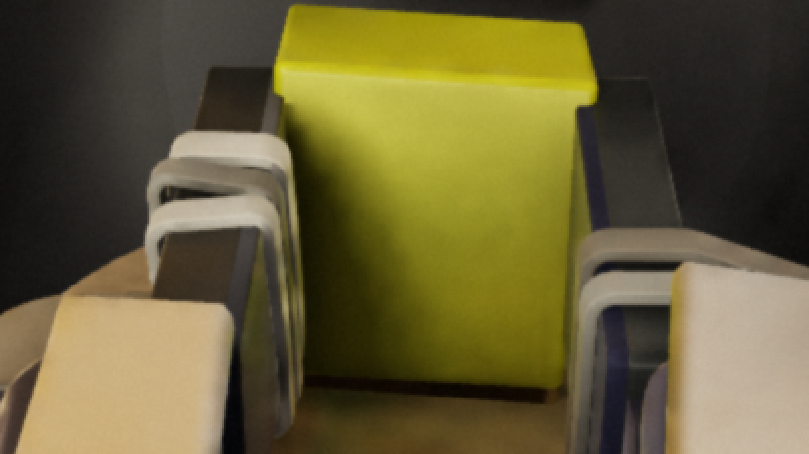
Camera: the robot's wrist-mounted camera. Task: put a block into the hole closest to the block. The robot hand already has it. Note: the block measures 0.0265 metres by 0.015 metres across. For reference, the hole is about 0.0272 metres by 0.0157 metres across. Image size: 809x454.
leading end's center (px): (414, 339)
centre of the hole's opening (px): (412, 353)
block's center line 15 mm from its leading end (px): (425, 194)
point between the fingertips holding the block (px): (427, 170)
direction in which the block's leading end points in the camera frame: [-0.08, 0.91, 0.41]
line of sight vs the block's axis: 58°
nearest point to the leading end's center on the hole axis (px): (413, 331)
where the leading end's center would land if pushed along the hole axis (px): (413, 360)
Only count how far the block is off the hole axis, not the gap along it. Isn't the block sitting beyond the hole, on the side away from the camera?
No
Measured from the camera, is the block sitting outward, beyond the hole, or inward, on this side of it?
Inward
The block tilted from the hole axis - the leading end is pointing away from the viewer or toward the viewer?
away
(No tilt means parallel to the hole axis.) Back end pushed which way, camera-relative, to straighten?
Away from the camera.
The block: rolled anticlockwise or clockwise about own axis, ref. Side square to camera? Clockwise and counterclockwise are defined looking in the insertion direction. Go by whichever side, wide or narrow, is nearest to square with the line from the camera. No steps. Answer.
anticlockwise
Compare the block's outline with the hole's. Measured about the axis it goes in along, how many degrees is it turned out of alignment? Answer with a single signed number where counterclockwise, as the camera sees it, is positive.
+2 degrees
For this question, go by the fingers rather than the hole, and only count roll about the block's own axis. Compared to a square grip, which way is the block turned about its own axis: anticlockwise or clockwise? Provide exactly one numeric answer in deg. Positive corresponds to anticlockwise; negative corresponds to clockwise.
0
